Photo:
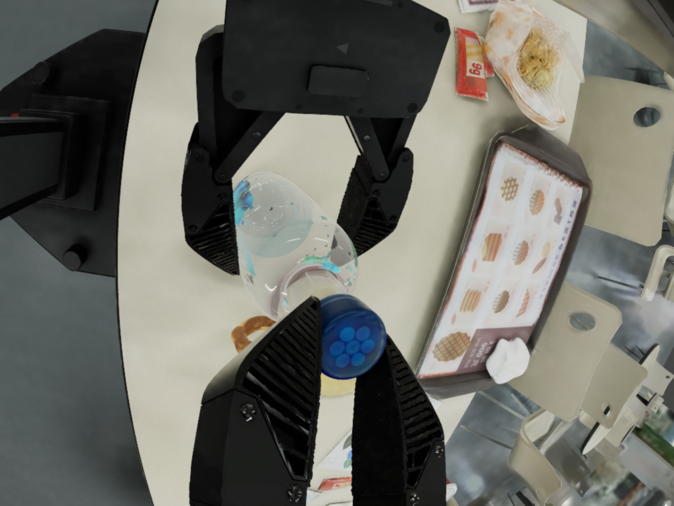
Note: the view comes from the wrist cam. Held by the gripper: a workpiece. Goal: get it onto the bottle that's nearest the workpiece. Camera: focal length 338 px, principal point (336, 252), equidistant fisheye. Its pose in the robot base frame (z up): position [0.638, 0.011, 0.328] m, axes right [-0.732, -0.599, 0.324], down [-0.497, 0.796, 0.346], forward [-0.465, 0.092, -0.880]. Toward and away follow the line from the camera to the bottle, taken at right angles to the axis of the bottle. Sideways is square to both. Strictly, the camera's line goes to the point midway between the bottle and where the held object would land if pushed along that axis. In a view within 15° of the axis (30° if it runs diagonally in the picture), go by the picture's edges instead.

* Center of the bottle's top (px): (323, 308)
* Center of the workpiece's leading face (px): (335, 329)
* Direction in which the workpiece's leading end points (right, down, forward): [-0.38, -0.22, 0.90]
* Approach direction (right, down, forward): [-0.32, -0.35, 0.88]
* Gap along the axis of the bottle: 10 mm
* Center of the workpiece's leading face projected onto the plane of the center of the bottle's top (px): (328, 317)

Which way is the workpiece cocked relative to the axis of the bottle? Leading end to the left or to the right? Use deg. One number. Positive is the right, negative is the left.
-6.4

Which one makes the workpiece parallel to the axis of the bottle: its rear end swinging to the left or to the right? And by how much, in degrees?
Left, 6.4 degrees

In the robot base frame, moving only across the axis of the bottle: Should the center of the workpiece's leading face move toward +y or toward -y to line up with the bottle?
-y

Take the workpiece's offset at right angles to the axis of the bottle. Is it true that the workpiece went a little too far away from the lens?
Yes

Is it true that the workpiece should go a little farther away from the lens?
No

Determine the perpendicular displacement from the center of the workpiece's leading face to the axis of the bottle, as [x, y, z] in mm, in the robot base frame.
[4.8, -2.4, 0.0]

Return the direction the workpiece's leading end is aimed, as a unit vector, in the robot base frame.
[-0.03, 0.14, -0.99]
